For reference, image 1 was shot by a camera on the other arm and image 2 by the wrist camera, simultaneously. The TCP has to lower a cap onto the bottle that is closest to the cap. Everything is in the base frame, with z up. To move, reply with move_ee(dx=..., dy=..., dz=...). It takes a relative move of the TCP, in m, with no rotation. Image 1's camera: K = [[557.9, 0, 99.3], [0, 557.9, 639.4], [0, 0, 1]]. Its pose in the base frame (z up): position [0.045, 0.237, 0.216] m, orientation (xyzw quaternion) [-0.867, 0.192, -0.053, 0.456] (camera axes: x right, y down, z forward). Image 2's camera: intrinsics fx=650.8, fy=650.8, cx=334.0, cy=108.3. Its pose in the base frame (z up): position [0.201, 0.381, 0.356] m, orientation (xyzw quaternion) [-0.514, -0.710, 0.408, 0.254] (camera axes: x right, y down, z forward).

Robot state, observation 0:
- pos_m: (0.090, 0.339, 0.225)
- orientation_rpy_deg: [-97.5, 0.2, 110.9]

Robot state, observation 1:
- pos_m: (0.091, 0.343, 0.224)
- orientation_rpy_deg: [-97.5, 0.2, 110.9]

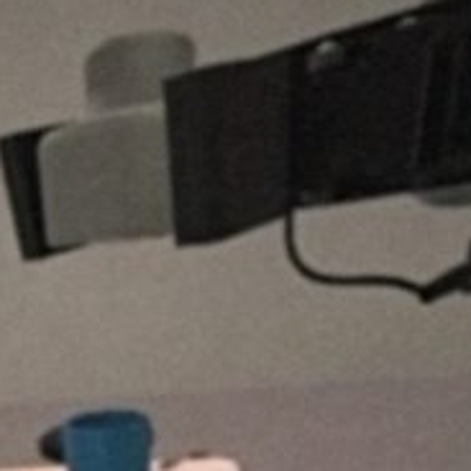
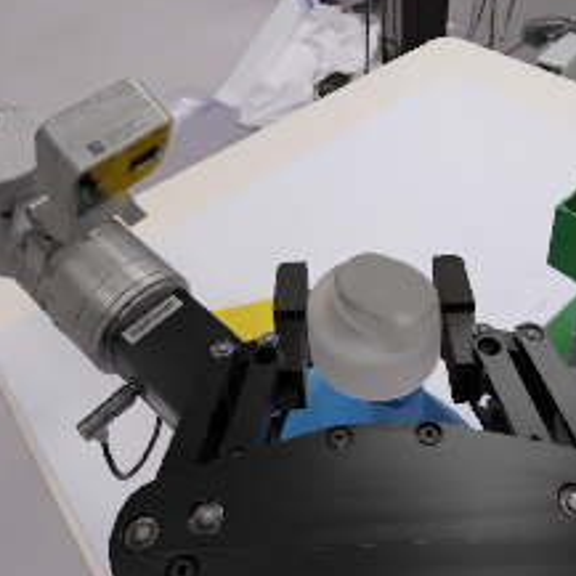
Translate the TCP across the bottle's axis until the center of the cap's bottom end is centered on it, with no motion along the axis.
move_ee(dx=-0.009, dy=0.002, dz=0.000)
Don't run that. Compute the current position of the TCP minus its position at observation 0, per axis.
(0.001, 0.004, -0.001)
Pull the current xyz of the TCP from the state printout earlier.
(0.091, 0.343, 0.224)
